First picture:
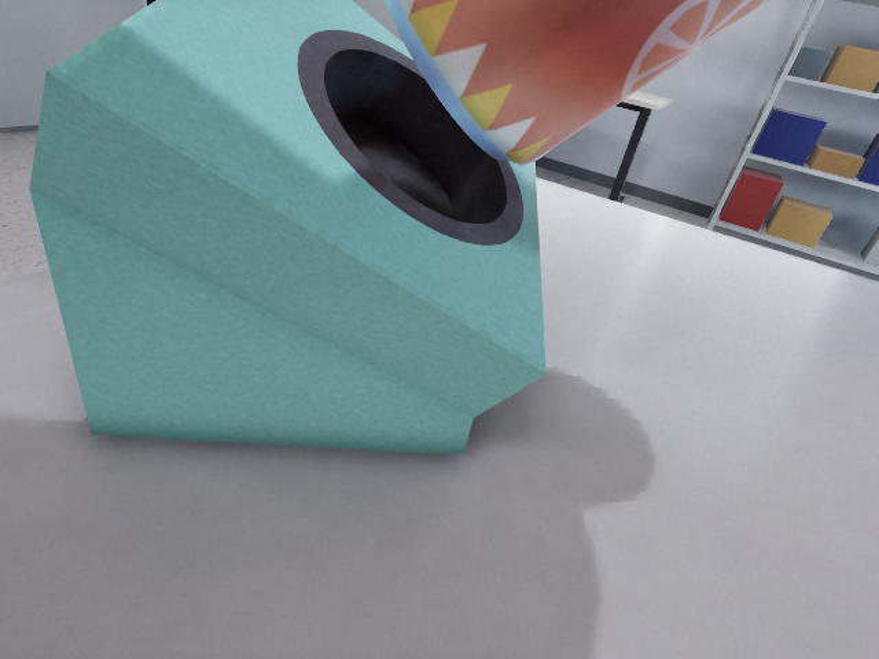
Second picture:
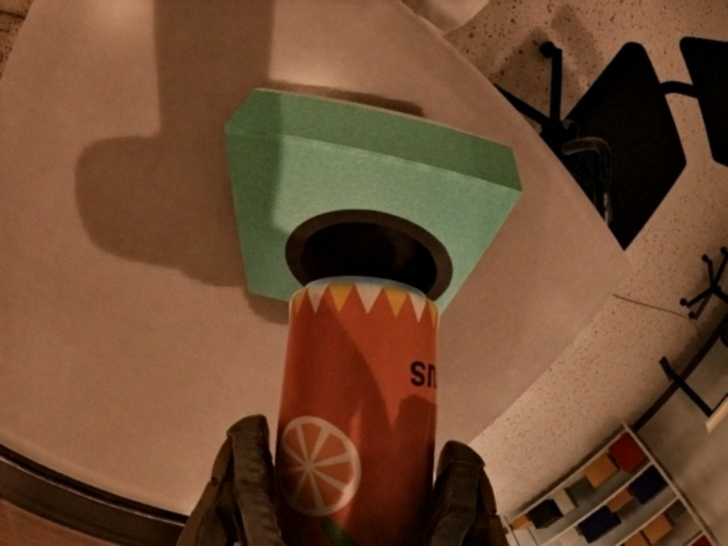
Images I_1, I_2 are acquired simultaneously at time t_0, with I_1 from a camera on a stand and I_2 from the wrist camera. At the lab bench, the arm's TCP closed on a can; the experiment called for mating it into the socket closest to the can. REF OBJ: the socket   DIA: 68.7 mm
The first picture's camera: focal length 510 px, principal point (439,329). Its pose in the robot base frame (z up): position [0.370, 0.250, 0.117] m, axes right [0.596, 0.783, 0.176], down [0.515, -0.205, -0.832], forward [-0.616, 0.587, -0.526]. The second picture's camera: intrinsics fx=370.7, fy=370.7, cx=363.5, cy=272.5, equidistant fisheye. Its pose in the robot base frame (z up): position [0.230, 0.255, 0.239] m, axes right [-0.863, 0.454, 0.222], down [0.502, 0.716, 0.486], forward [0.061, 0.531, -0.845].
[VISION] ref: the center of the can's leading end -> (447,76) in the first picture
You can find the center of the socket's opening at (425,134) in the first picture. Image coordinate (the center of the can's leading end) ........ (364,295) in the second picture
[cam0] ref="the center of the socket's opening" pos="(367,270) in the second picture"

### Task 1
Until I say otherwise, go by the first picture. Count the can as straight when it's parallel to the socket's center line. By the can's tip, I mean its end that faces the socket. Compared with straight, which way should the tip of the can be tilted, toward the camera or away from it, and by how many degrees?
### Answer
Away from the camera, 10°
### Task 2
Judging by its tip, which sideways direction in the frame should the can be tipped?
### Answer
Right
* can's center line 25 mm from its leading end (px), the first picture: (522,14)
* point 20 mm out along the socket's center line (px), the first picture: (466,83)
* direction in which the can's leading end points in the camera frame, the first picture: [-0.78, 0.45, 0.43]
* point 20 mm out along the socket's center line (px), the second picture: (361,304)
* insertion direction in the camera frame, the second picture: [0.14, -0.80, 0.58]
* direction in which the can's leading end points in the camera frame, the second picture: [0.06, -0.93, 0.35]
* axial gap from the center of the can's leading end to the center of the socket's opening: 17.9 mm
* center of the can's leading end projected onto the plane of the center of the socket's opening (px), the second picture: (370,264)
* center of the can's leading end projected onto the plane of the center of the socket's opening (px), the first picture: (411,123)
